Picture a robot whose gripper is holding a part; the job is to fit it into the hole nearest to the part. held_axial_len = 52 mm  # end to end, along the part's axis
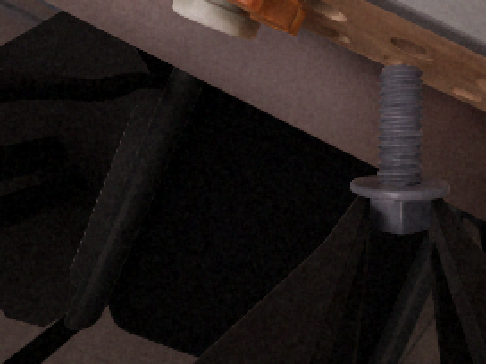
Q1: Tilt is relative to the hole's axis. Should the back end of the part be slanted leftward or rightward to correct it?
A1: It should be slanted leftward.
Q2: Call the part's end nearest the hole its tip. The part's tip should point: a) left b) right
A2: b
